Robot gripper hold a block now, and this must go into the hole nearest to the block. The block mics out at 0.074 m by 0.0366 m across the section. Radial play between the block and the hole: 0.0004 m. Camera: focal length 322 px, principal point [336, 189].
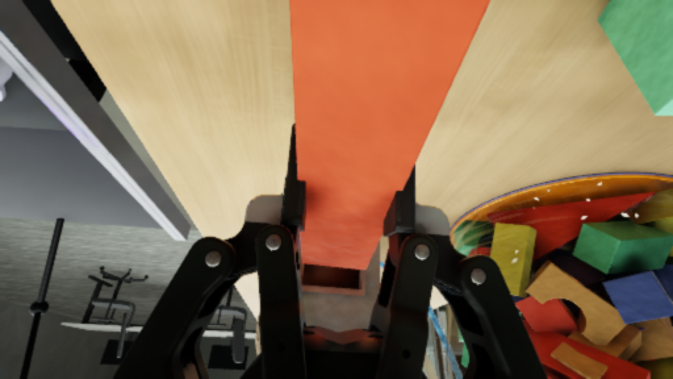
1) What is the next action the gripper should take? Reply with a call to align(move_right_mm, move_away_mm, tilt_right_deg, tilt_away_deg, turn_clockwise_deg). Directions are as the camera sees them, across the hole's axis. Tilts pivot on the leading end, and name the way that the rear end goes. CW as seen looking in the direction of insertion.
align(-0.2, -6.0, 0, -3, -1)
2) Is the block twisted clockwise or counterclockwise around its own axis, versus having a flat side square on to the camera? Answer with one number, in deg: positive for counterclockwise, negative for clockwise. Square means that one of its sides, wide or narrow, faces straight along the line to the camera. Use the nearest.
4
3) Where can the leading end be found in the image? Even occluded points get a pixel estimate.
[339, 209]
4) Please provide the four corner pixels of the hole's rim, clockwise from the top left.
[312, 179], [364, 183], [362, 289], [300, 284]
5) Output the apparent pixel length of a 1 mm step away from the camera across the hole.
1.4
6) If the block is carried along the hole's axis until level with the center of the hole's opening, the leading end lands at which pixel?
[337, 221]
